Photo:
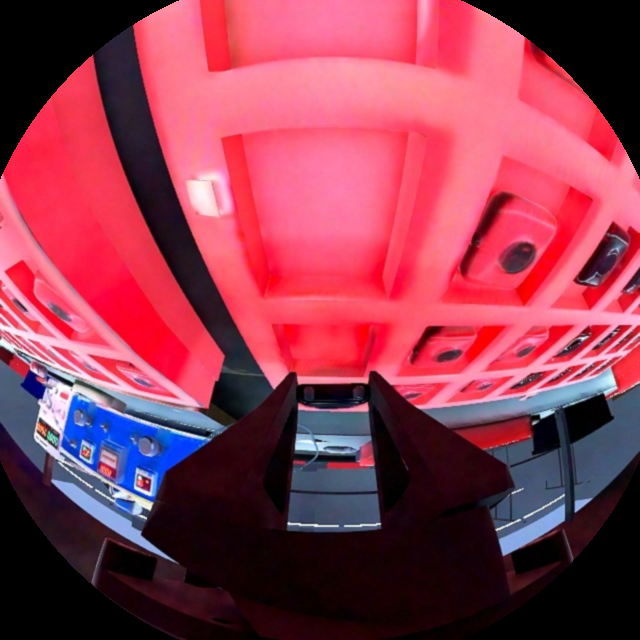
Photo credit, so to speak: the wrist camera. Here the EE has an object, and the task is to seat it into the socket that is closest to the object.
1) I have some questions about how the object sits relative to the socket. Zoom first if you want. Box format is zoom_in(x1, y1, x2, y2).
zoom_in(200, 250, 440, 490)
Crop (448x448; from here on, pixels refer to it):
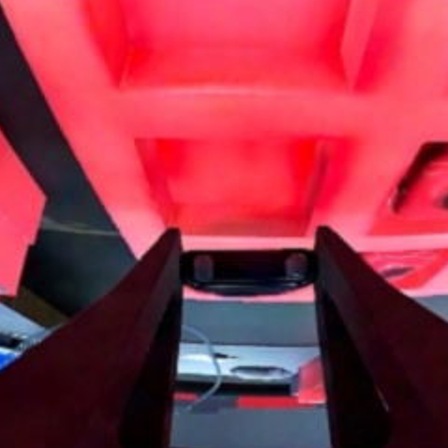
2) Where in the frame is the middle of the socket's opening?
[235, 197]
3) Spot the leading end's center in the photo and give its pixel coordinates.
[247, 258]
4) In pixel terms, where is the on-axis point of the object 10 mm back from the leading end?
[247, 294]
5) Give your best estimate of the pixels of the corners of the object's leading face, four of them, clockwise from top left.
[175, 248], [323, 246], [299, 263], [192, 265]
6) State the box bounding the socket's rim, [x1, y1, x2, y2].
[130, 135, 337, 237]
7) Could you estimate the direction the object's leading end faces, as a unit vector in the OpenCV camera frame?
[0.00, -0.92, 0.38]
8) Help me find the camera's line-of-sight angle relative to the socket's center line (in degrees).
63°
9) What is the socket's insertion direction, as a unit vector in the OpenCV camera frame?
[0.04, -0.81, 0.58]
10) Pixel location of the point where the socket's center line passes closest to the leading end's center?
[232, 255]
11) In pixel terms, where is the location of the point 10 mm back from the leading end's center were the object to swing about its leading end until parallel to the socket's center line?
[246, 293]
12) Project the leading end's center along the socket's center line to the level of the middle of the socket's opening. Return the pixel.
[248, 201]
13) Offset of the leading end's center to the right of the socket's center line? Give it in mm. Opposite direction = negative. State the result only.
+4.0
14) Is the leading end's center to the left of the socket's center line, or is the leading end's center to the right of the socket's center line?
right
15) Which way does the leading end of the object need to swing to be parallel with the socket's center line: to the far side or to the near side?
far side
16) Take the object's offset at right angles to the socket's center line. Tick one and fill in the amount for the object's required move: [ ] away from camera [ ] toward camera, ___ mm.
Toward camera, 2.2 mm
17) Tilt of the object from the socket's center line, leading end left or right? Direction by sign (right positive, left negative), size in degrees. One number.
-2
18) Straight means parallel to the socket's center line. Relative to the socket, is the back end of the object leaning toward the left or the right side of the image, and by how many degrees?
Toward the right side, 2 degrees
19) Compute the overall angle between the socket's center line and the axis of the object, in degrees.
13°
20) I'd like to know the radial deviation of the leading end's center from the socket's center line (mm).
4.6 mm
